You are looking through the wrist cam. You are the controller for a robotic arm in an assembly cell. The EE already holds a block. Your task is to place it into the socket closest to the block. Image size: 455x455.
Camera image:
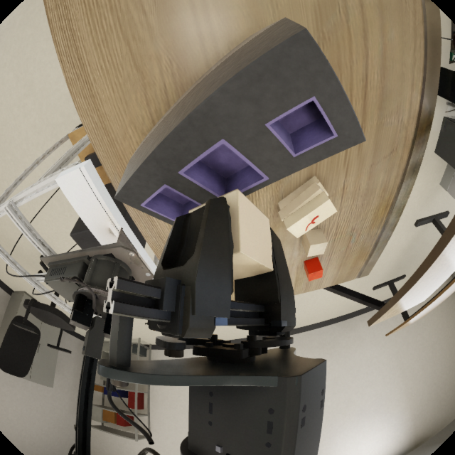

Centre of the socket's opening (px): (223, 174)
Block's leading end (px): (230, 213)
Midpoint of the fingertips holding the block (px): (232, 221)
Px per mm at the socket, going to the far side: 1.2
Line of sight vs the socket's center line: 48°
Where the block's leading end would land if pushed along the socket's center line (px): (231, 174)
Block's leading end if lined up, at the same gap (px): (220, 213)

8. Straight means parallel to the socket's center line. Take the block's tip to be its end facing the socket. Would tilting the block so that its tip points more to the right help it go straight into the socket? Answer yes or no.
yes

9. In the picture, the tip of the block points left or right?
left

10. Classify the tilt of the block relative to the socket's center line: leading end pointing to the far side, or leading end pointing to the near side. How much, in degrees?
2° to the far side

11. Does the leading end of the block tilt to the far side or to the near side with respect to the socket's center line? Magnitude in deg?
2° to the far side

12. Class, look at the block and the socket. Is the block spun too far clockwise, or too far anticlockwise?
clockwise

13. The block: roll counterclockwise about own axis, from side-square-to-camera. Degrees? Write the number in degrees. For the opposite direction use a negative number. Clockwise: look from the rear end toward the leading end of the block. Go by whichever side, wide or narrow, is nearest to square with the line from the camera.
35
